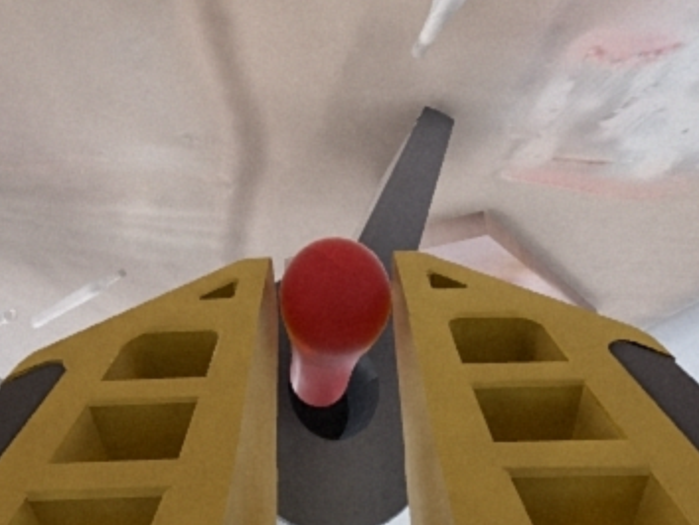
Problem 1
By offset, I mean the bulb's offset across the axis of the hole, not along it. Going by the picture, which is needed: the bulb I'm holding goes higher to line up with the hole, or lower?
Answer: lower

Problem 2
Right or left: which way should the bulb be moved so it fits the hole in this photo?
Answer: right

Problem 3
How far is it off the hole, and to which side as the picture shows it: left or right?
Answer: 4 mm to the left

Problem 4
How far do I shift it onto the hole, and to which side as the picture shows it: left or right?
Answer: 4 mm to the right

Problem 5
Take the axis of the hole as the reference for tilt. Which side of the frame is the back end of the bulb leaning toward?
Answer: Left

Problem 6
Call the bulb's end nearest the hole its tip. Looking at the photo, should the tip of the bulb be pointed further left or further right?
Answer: It should be pointed further left.

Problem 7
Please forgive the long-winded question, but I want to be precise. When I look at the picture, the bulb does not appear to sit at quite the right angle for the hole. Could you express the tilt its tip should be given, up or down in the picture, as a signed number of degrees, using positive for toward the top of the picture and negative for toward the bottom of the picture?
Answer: +7°

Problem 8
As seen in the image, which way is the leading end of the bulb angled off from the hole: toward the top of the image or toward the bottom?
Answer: bottom

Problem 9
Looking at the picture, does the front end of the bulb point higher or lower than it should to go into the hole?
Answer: lower
